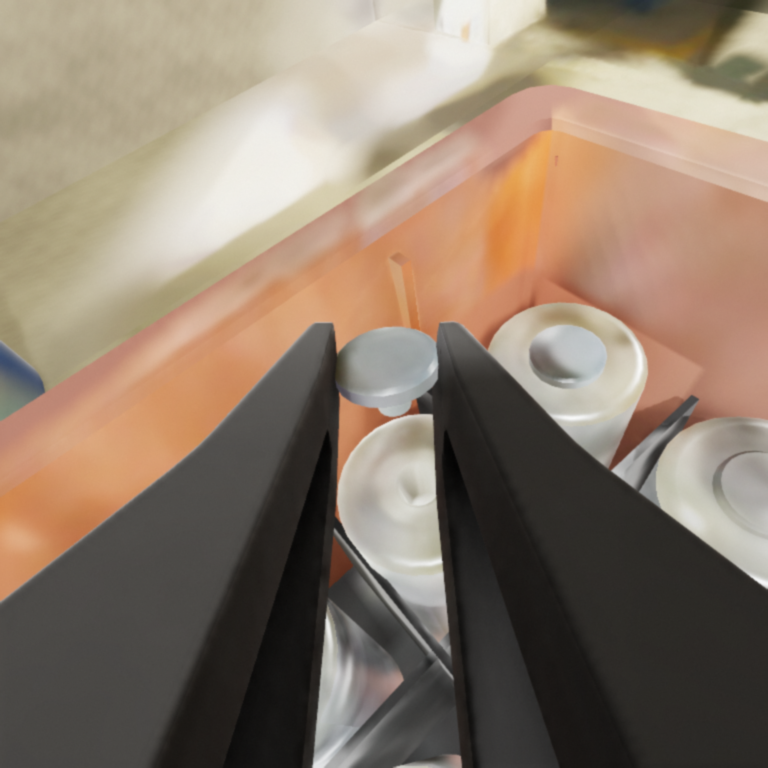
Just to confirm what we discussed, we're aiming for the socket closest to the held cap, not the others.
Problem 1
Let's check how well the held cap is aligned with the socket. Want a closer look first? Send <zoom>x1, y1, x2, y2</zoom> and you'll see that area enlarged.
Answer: <zoom>290, 320, 540, 570</zoom>
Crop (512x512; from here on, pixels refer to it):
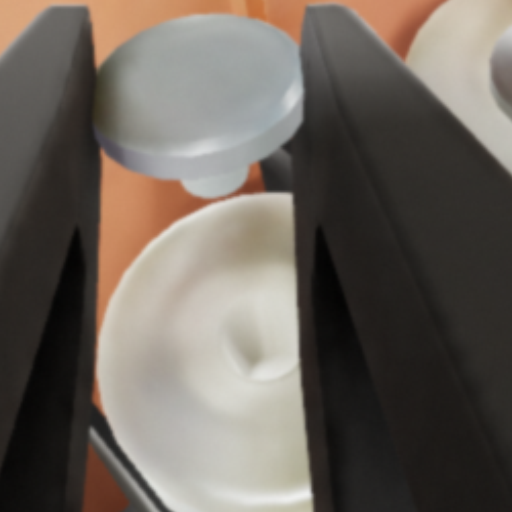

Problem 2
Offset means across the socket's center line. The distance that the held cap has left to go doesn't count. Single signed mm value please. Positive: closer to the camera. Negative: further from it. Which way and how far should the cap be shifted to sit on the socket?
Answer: 1.7

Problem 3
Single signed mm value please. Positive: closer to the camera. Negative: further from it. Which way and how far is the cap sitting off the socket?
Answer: -1.7

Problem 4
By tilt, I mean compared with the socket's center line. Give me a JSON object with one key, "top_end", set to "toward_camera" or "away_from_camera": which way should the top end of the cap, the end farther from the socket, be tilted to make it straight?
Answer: {"top_end": "toward_camera"}

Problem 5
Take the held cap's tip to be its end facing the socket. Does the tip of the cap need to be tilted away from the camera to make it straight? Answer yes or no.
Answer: yes
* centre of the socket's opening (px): (262, 336)
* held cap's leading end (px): (214, 173)
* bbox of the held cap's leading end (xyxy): [180, 149, 249, 198]
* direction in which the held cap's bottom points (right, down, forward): [0.16, 0.75, 0.65]
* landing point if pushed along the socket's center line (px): (254, 321)
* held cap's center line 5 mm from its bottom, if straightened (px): (204, 136)
